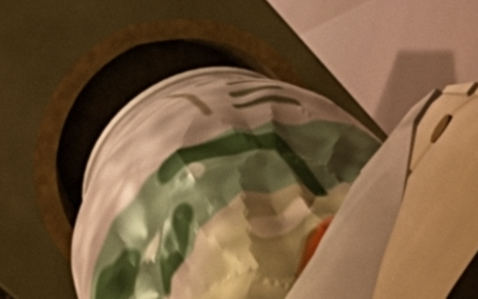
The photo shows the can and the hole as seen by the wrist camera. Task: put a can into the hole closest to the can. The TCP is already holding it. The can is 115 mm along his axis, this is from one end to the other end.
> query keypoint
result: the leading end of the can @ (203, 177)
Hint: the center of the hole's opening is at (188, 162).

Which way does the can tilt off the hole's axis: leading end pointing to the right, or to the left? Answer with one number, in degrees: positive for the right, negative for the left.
-7
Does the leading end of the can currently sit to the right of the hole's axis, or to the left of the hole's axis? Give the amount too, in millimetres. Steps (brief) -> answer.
Leading end at (203, 177), hole at (188, 162)
Gap along the axis ≈ 18.8 mm
Pushed straight in, it lands at (187, 162)
Its miss has a component of 1.6 px to the left
Scale that way ≈ 3.78 px/mm
Offset = 1.6 / 3.78 = 0.4 mm
So: Left, 0.4 mm
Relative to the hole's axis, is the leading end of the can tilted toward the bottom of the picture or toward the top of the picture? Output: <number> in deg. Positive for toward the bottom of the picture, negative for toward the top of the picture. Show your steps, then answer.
Leading end at (203, 177)
30 mm back along its center line: (257, 260)
If it were straight, that would be at (242, 211)
The difference has a component of 53.9 px toward the bottom of the picture
At about 5.36 px/mm, that's 53.9 / 5.36 = 10.1 mm
Its rear end leans asin(10.1 / 30) = 20° that way, so its leading end points toward the top of the picture
So: -20
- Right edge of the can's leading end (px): (308, 163)
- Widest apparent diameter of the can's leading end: 242 px
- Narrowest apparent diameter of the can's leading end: 191 px
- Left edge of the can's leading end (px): (82, 193)
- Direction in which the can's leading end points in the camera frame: [-0.37, -0.39, 0.84]
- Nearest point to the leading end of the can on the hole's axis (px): (205, 177)
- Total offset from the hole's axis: 0.4 mm
